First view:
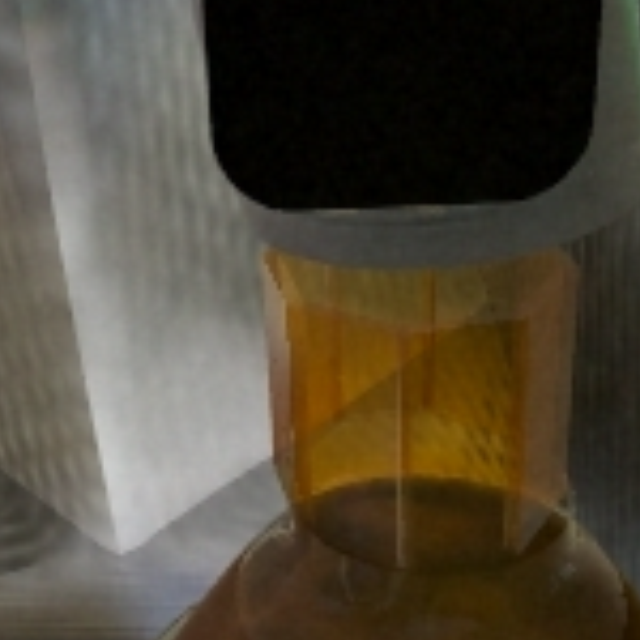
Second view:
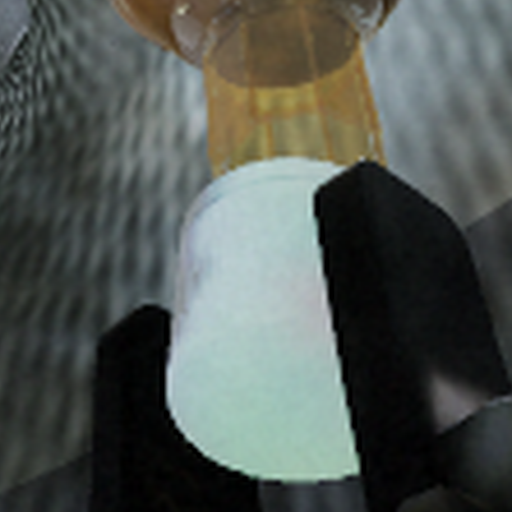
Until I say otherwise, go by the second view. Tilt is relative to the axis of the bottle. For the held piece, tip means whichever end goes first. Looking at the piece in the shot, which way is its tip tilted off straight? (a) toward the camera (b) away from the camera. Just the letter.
b

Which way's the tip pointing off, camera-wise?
Away from the camera.

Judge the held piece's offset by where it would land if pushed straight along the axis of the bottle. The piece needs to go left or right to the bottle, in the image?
Right

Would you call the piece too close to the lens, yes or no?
No

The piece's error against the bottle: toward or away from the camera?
Away

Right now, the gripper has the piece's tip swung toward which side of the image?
Right

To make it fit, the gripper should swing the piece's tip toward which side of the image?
Left

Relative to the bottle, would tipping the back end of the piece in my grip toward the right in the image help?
Yes
